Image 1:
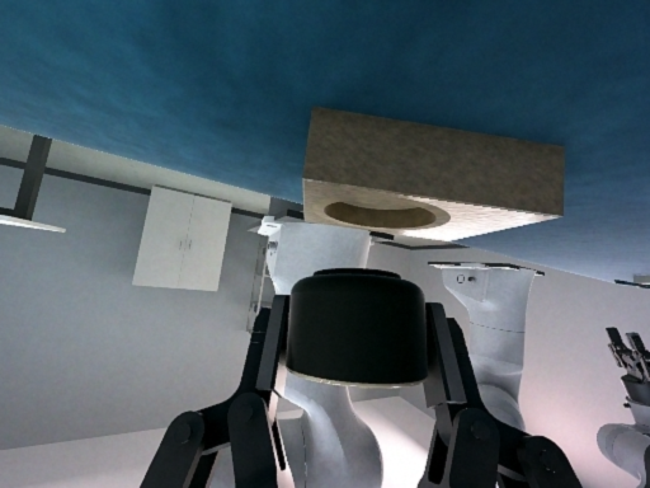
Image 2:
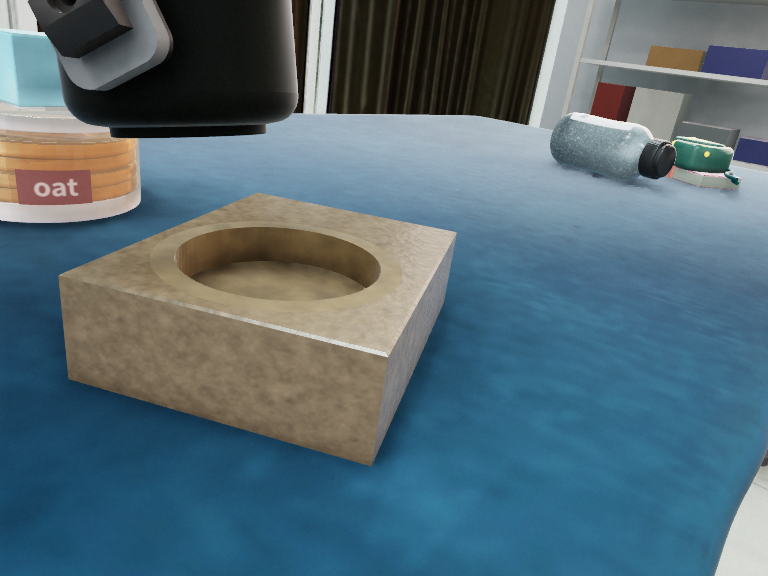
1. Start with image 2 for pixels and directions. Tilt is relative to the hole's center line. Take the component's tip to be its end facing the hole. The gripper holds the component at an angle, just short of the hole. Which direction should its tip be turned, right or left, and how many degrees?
Left, 7 degrees

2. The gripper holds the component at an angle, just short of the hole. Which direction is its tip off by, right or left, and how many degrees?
Right, 7 degrees

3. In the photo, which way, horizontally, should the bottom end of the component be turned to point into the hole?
Left

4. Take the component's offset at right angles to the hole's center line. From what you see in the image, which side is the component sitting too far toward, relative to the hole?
The left

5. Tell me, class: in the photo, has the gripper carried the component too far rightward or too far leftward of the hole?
It has carried it too far leftward.

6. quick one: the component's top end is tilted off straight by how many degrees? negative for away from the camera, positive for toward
-7°
